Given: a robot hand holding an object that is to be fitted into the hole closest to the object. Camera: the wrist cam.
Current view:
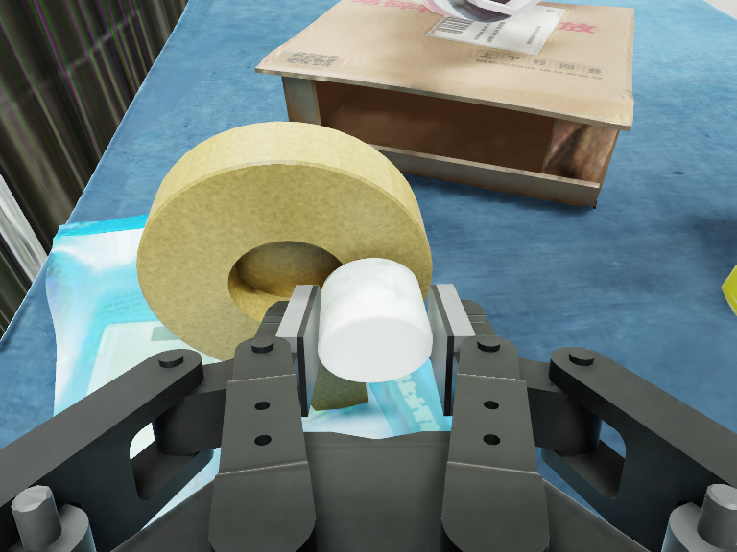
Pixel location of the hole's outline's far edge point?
(294, 326)
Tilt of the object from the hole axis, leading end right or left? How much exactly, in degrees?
right, 0.7°
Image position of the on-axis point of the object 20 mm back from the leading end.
(375, 342)
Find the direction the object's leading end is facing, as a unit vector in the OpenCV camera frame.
[-0.07, -0.72, 0.69]
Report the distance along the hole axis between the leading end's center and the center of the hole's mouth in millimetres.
3 mm
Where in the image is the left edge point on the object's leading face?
(321, 293)
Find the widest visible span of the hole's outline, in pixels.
122 px
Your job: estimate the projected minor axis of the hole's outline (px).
86 px
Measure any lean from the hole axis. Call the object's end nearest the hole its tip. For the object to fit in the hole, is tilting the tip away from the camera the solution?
Yes
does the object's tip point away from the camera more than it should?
no
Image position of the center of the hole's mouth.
(289, 287)
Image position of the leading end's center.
(370, 291)
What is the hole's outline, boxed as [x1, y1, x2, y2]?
[228, 240, 349, 326]
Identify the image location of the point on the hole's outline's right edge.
(349, 284)
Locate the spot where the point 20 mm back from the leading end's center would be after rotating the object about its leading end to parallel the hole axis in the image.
(376, 340)
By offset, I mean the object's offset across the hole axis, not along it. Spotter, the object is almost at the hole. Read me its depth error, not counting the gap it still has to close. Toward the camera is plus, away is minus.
-1 mm
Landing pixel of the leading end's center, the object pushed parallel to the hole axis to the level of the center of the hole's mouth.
(369, 284)
